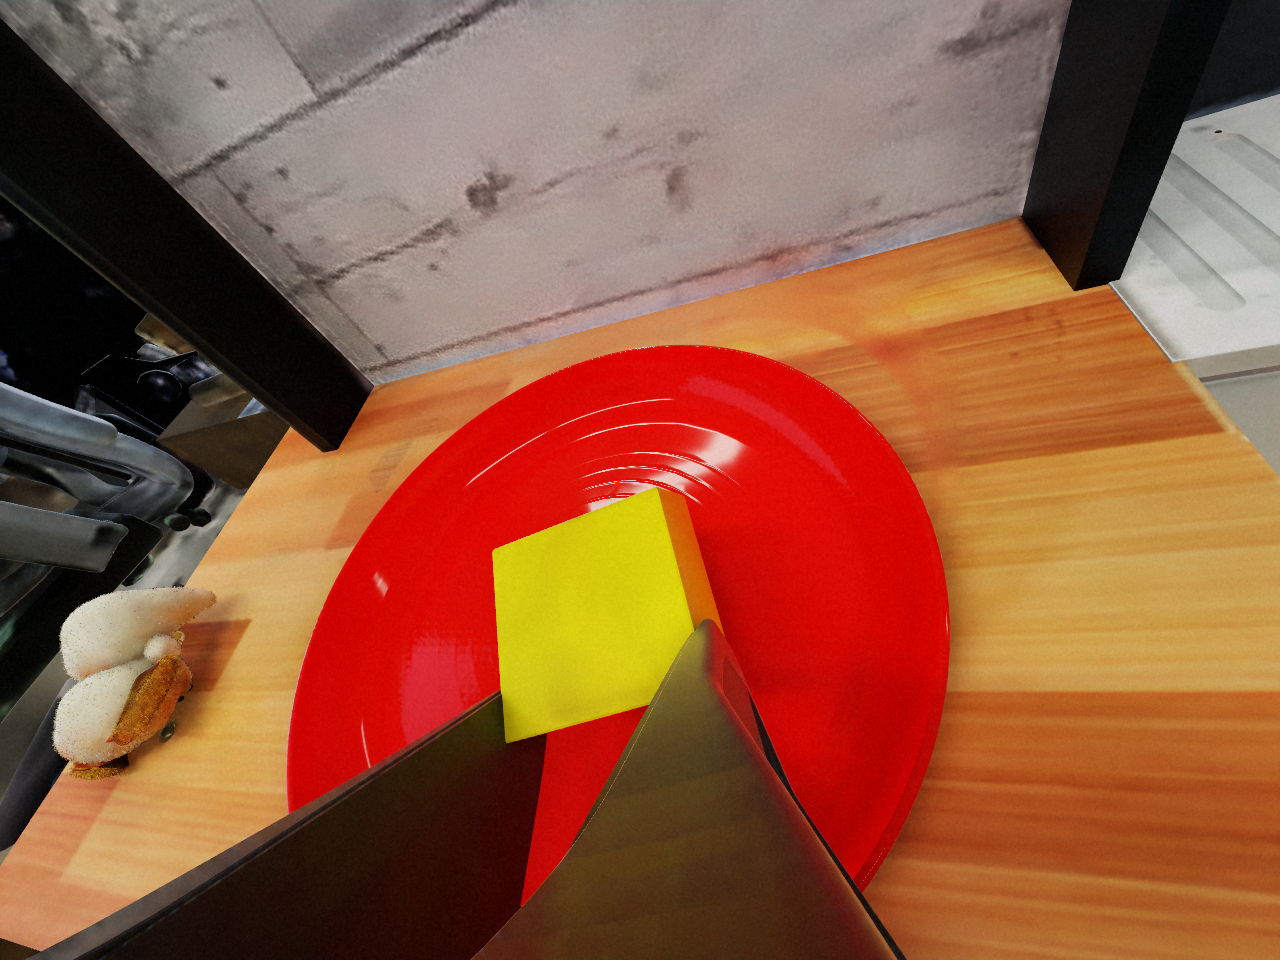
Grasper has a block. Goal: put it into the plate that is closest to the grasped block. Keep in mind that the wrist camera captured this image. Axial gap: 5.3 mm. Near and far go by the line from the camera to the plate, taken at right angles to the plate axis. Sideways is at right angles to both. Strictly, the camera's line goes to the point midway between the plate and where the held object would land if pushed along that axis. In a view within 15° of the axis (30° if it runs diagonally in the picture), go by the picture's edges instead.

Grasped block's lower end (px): x=628, y=592
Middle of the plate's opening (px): x=568, y=569
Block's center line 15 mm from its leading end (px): x=601, y=578
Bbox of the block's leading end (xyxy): [548, 495, 729, 698]
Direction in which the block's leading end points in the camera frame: [0.38, 0.40, 0.84]
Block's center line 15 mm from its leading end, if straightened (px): x=604, y=565
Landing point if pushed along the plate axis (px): x=636, y=601
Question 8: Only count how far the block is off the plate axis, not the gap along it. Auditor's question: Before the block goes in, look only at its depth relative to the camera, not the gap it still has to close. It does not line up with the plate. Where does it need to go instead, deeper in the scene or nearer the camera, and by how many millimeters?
Deeper in the scene, 23.1 mm
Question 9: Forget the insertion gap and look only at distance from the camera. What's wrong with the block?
Too close to the camera.
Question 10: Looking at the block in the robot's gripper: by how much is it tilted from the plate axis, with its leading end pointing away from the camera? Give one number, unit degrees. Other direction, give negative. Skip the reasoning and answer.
7.0
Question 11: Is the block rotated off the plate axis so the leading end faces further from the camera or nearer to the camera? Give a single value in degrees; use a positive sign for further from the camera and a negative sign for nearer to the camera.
7.0
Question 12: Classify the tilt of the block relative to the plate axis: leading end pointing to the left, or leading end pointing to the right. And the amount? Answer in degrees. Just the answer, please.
9.0° right
